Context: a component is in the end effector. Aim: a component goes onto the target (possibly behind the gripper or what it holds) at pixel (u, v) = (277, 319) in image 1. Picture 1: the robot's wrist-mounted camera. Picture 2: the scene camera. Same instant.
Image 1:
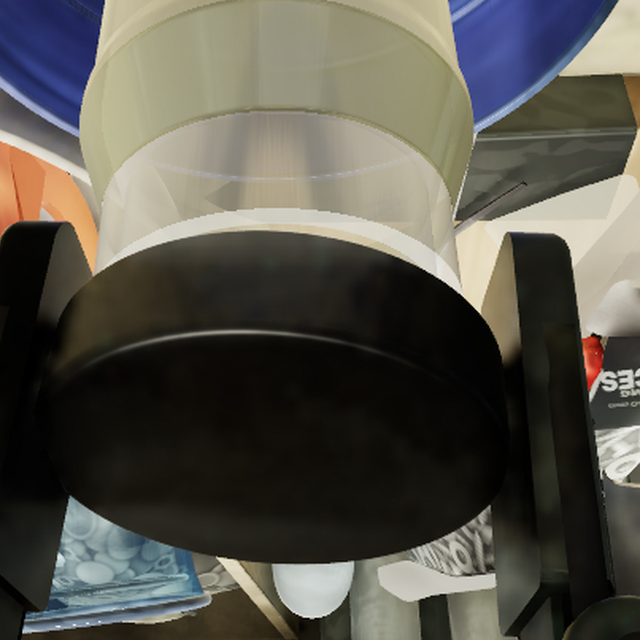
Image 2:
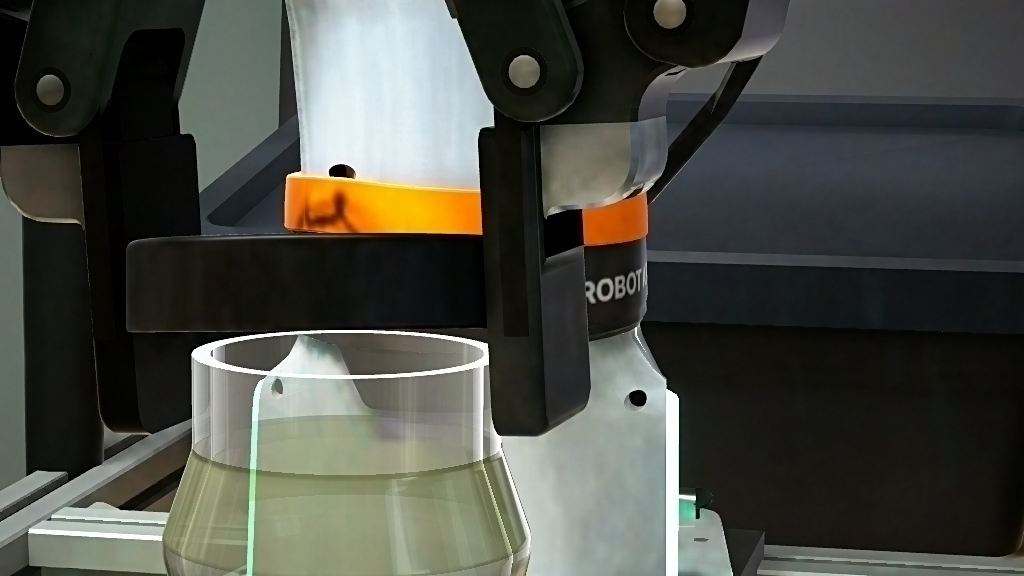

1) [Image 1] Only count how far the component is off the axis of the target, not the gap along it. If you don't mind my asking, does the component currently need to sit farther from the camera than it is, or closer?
closer
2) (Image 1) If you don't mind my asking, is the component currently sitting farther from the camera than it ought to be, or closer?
farther
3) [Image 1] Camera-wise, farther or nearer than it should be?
Farther
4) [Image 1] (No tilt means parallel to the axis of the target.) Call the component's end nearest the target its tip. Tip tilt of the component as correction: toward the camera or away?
As correction, the tip should be tilted 7° toward the camera.
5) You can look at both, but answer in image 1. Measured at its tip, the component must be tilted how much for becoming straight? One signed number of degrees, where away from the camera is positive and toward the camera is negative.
-7°
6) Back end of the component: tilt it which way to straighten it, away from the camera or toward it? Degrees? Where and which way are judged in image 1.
Away from the camera, 7°
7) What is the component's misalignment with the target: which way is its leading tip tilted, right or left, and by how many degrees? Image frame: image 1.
Right, 4 degrees
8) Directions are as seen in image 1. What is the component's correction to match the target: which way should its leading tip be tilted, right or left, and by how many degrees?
Left, 4 degrees
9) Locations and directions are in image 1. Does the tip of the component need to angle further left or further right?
Further left
